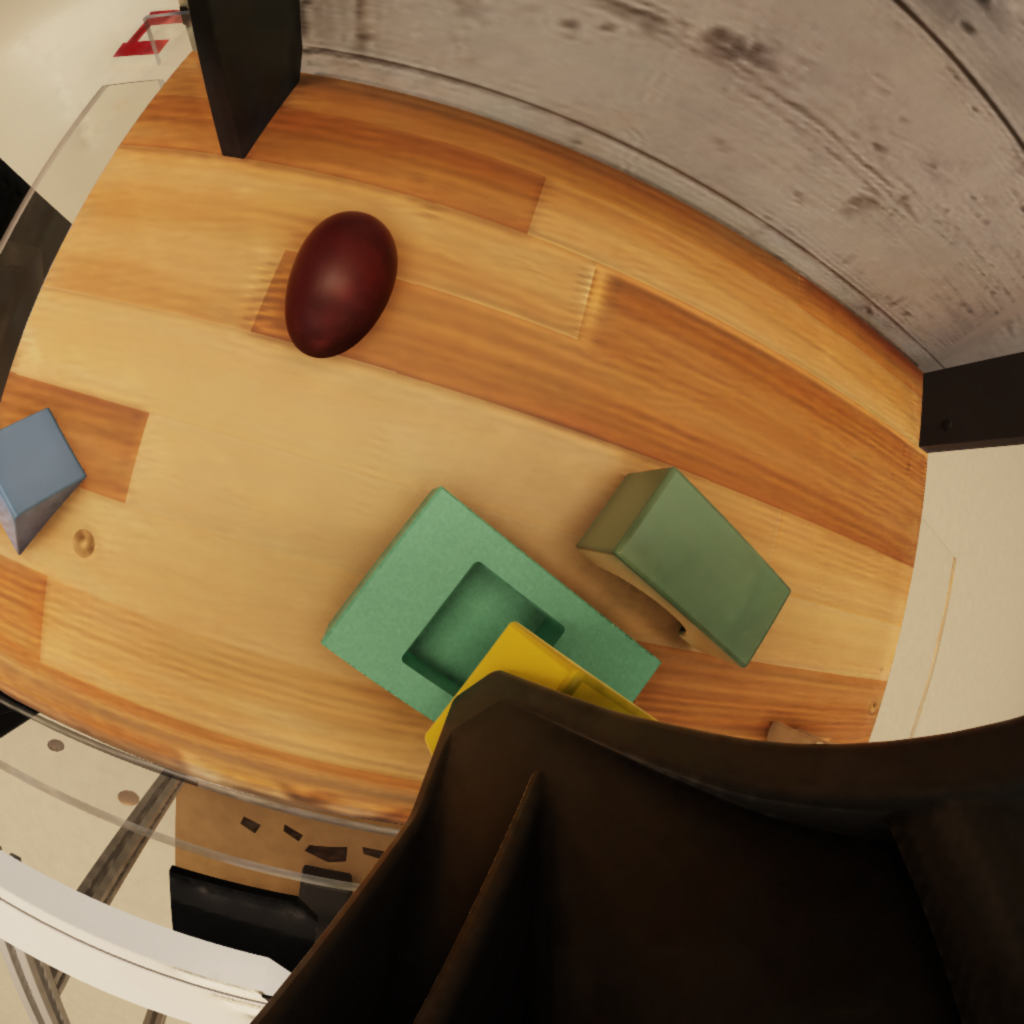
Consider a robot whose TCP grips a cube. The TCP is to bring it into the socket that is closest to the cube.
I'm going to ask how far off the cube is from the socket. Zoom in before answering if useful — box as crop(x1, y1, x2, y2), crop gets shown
crop(290, 510, 660, 880)
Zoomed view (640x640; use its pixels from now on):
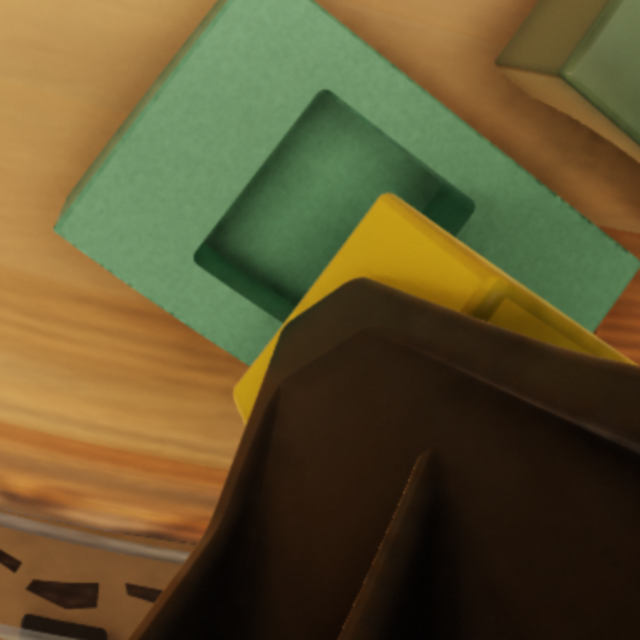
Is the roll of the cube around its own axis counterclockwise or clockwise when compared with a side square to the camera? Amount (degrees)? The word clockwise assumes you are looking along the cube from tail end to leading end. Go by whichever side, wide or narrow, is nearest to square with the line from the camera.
Counterclockwise, 15°
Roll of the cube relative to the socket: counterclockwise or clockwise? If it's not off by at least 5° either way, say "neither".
neither
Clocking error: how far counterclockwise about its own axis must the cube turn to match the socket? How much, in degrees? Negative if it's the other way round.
-1
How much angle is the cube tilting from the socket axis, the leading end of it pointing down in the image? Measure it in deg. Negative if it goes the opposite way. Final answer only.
-4
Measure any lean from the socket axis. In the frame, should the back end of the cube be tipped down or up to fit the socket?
up
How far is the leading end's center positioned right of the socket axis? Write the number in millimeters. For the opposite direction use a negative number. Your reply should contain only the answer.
1
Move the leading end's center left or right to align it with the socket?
Left
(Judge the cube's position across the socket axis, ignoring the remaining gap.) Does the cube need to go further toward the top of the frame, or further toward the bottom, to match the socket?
Further toward the top
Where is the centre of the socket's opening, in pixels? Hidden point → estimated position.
[338, 233]
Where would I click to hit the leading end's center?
[394, 347]
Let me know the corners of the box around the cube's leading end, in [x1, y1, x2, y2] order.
[225, 185, 546, 483]
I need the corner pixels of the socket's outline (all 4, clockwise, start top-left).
[323, 85], [479, 204], [353, 368], [189, 259]
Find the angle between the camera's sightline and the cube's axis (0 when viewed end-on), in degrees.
33°
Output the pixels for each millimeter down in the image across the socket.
6.5
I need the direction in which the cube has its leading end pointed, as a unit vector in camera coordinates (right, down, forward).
[-0.34, -0.07, 0.94]
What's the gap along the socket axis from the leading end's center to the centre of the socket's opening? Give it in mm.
29 mm
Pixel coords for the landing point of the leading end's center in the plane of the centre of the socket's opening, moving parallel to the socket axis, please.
[343, 276]
